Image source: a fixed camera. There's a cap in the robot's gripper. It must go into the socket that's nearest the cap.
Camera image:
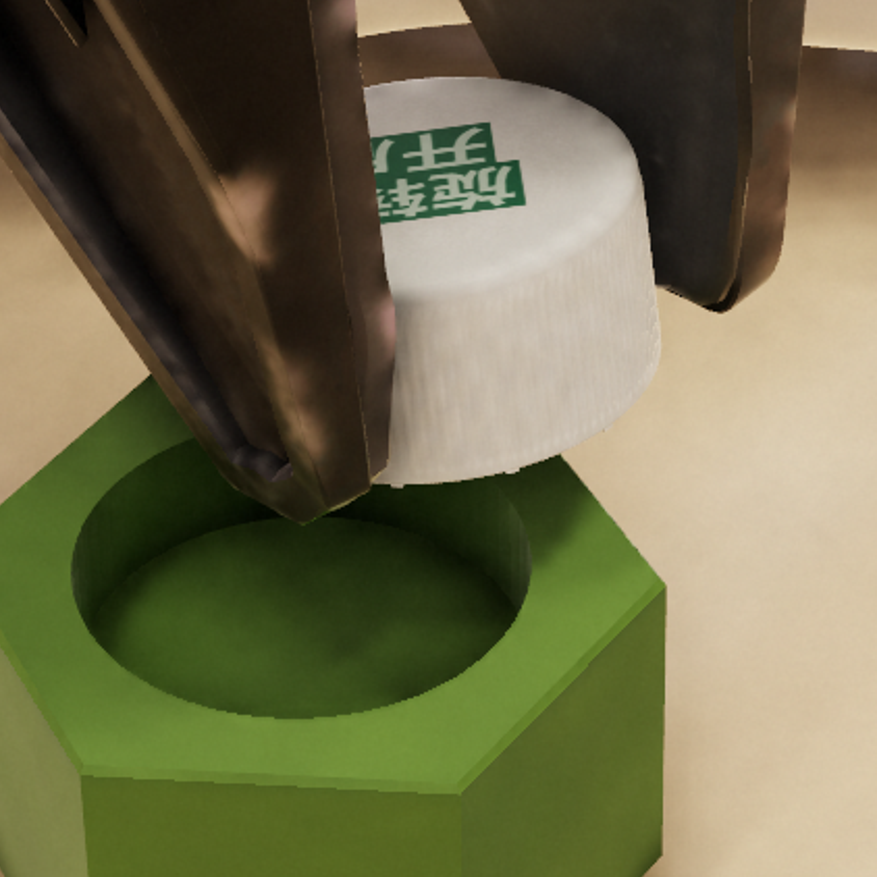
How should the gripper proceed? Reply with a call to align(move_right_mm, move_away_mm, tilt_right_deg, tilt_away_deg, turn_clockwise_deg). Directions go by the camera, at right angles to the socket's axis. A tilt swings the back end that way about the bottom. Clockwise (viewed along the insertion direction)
align(-10.0, -8.9, 5, -7, 0)
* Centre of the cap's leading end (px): (440, 368)
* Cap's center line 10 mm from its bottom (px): (423, 242)
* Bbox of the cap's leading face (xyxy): [222, 255, 661, 488]
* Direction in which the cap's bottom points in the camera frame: [0.17, 0.86, 0.49]
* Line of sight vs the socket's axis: 49 deg
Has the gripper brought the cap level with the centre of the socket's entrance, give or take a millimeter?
No
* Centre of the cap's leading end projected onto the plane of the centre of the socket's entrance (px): (442, 476)
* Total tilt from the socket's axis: 9 deg
